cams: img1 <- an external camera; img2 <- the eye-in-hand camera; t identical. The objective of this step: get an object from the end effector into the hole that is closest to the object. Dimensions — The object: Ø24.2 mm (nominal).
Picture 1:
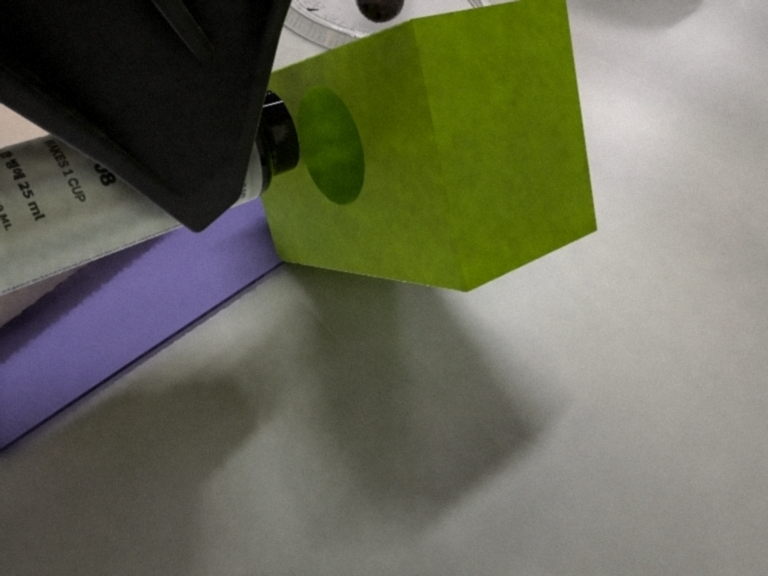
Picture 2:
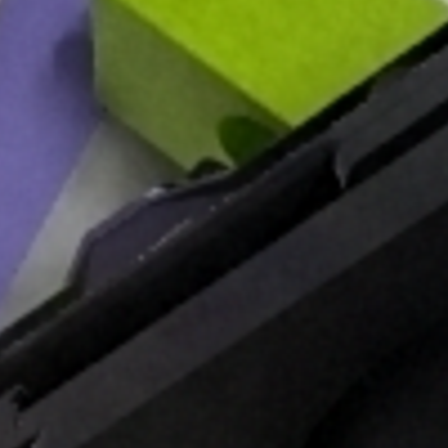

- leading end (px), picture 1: (276, 130)
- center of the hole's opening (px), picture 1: (329, 147)
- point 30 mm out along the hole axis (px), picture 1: (209, 180)
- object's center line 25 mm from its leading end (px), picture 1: (171, 165)
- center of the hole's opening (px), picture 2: (270, 165)
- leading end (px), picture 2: (236, 190)
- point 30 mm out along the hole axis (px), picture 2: (177, 276)
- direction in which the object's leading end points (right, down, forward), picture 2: [0.61, -0.72, 0.32]
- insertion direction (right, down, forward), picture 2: [0.59, -0.71, 0.38]
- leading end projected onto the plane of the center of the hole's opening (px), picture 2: (271, 149)
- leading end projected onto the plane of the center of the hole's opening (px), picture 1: (320, 120)
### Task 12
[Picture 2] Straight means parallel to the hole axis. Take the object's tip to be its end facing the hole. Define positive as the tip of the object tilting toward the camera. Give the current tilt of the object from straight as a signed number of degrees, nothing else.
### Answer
4
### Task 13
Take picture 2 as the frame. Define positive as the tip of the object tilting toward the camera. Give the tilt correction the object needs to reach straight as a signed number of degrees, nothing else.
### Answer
-4
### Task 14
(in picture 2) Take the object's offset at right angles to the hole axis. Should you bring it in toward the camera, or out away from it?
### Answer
Out away from it
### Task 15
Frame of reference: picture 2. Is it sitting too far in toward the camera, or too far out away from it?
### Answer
Too far in toward the camera
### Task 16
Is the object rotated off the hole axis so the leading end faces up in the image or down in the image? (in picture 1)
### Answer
up
